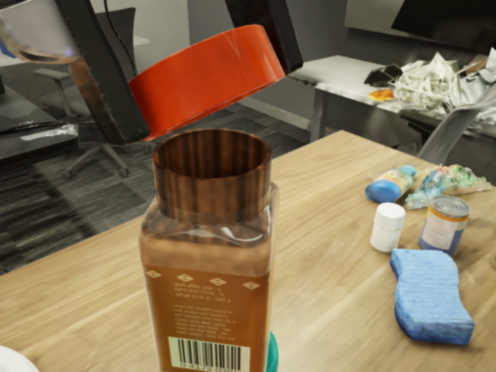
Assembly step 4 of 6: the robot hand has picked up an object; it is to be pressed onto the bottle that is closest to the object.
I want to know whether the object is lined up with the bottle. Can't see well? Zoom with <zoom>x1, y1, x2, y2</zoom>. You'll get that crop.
<zoom>100, 50, 340, 290</zoom>
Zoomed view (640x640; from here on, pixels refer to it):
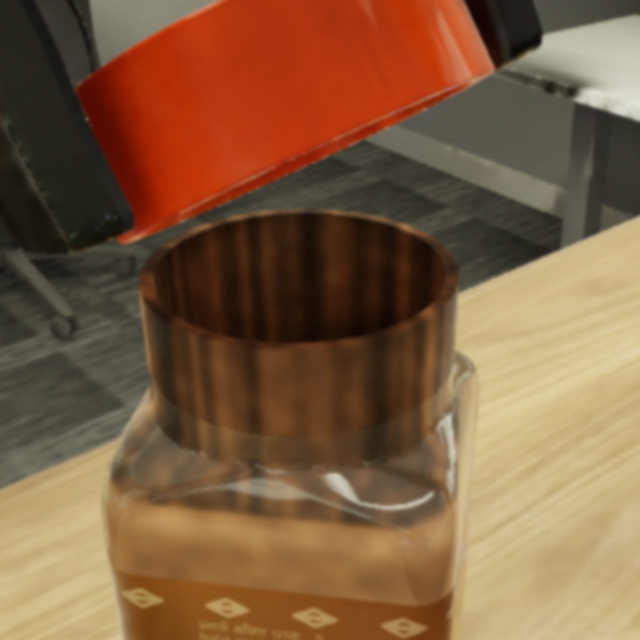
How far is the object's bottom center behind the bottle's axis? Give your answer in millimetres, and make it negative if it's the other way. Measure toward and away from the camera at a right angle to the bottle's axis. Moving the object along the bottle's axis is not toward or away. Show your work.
Bottom at (308, 159), bottle at (299, 271)
Gap along the axis ≈ 14.6 mm
Pushed straight on, it lands at (312, 278)
Its miss has a component of 7.6 px toward the viewer
Scale that way ≈ 3.83 px/mm
Offset = 7.6 / 3.83 = 2.0 mm
So: -2.0
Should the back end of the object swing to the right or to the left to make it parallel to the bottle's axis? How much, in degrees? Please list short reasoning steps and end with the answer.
Bottom at (308, 159)
10 mm back along its center line: (268, 73)
If it were straight, that would be at (305, 68)
The difference has a component of 37.3 px to the left
At about 9.46 px/mm, that's 37.3 / 9.46 = 3.9 mm
Its back end leans asin(3.9 / 10) = 23° that way, so its bottom points to the right
So: right, 23°
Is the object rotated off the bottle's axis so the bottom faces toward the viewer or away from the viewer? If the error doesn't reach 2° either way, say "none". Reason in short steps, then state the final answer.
If it were straight, the object would be seen about 69° from end-on
It's seen about 92° from end-on
Its back end leans 92 - 69 = 23° away from the viewer, so its bottom points toward the viewer
So: toward
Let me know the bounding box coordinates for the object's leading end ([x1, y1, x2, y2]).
[121, 70, 494, 244]
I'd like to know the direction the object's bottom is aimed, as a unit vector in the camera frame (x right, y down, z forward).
[0.42, 0.89, 0.17]
